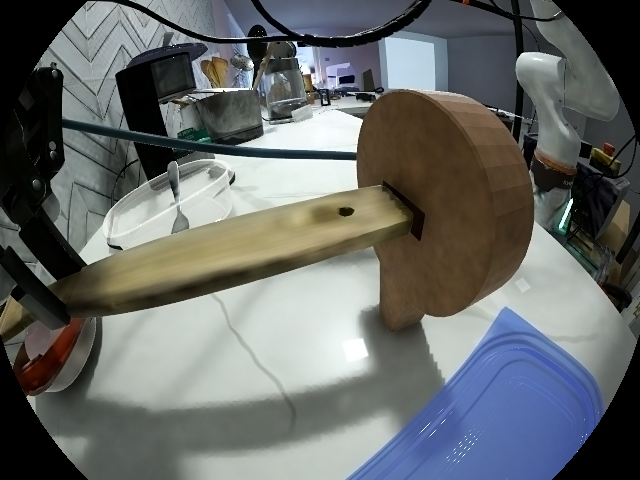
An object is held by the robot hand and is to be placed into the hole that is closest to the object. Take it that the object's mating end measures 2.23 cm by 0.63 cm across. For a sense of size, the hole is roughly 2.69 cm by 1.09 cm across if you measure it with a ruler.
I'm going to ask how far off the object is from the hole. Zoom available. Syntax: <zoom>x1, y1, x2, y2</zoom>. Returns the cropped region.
<zoom>150, 10, 510, 370</zoom>
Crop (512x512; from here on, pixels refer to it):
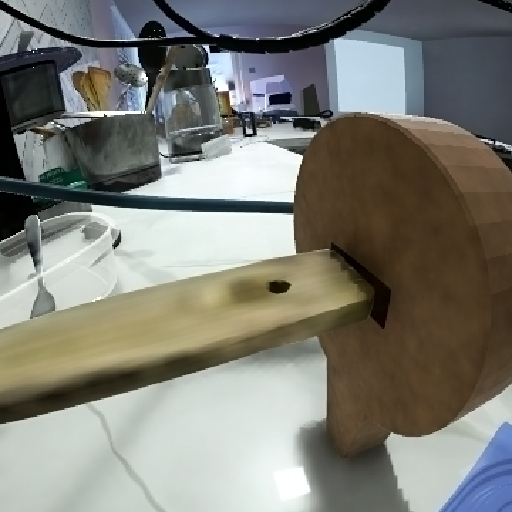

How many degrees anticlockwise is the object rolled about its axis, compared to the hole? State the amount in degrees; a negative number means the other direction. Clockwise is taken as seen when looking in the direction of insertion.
-5

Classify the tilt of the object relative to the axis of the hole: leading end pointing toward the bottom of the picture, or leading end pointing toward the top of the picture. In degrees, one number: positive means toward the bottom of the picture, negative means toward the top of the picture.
+1

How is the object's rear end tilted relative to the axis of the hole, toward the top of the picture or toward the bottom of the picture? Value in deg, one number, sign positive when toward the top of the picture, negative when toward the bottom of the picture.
+1

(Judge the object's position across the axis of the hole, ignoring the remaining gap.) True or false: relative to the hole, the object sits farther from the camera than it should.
False

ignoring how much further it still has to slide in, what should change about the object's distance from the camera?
make it farther

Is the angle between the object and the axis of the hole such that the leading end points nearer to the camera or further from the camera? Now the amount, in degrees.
1° nearer

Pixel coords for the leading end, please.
(354, 279)

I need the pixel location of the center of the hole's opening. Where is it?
(356, 281)

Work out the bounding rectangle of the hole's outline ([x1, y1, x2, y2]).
[330, 241, 391, 330]

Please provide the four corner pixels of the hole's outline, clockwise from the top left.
(330, 241), (391, 289), (384, 330), (330, 276)

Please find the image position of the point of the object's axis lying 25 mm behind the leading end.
(253, 302)

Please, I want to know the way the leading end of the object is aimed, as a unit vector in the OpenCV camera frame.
[0.96, -0.23, 0.13]

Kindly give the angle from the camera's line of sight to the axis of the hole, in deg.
60

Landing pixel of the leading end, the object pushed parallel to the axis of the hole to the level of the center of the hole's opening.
(362, 278)
